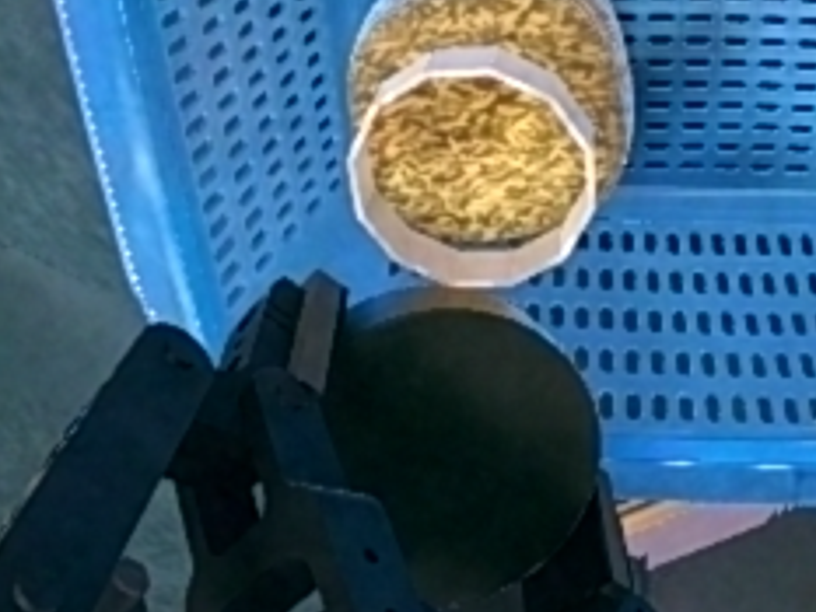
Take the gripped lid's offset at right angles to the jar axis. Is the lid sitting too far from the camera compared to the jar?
Yes

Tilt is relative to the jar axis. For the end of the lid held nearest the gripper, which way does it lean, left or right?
right

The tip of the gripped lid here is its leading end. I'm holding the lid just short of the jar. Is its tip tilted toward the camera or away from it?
Away from the camera.

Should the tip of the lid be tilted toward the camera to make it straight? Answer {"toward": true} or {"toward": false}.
{"toward": true}
